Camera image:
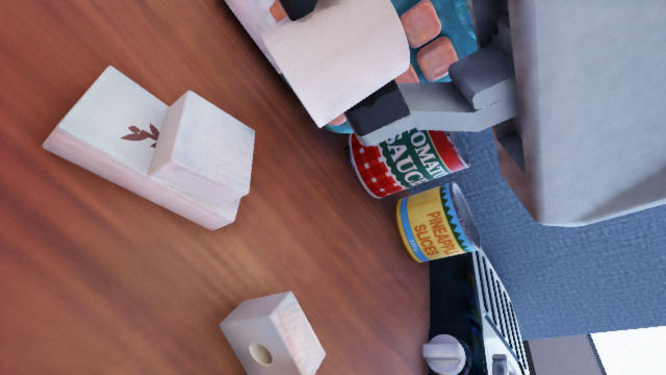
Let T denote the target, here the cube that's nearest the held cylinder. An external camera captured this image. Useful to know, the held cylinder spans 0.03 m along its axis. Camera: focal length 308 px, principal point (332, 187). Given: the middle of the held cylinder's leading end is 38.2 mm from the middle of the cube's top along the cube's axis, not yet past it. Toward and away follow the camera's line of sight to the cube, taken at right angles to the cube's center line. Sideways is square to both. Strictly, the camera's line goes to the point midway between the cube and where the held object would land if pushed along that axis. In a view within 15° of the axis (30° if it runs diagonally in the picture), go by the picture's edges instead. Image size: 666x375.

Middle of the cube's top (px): (220, 142)
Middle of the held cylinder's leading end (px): (291, 84)
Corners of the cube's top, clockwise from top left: (188, 87), (256, 130), (249, 194), (170, 159)
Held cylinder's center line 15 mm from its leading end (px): (335, 54)
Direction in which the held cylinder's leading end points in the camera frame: [-0.84, 0.54, 0.09]
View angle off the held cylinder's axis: 89 deg
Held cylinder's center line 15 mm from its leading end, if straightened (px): (333, 55)
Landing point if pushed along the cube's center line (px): (211, 139)

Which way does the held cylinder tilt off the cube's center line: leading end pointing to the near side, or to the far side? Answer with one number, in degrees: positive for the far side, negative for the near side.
-28

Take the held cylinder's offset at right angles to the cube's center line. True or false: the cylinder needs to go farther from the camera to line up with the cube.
True

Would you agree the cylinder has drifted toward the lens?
Yes

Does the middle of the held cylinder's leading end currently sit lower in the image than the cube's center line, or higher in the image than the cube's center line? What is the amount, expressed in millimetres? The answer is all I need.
3 mm higher

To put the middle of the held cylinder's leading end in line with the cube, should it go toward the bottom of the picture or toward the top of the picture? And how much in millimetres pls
3 mm down
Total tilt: 28 deg
